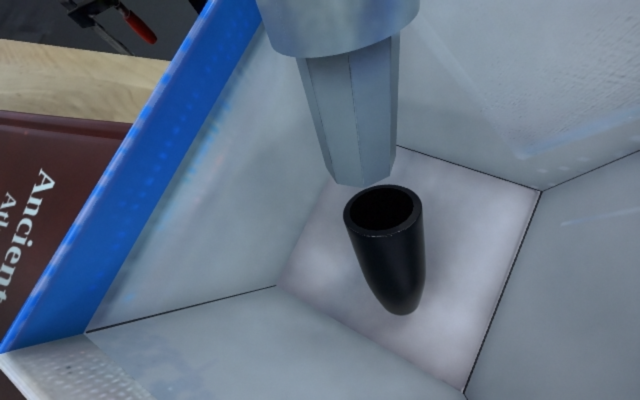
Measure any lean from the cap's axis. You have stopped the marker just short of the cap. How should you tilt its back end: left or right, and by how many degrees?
Left, 4.7°

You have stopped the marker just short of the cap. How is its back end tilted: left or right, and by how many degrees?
Right, 4.7°

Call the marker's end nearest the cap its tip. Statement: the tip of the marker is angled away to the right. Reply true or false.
false

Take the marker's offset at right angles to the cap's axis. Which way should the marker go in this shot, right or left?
It should go right.

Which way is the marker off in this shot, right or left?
It's off to the left.

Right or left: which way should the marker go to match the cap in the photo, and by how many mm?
Right, 2.4 mm

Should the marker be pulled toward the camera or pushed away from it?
pushed

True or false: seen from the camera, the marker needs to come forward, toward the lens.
False

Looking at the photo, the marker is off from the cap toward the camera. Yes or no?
Yes

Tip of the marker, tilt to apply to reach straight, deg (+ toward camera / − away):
14.8°

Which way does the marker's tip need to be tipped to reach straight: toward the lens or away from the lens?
Toward the lens, by 14.8°.
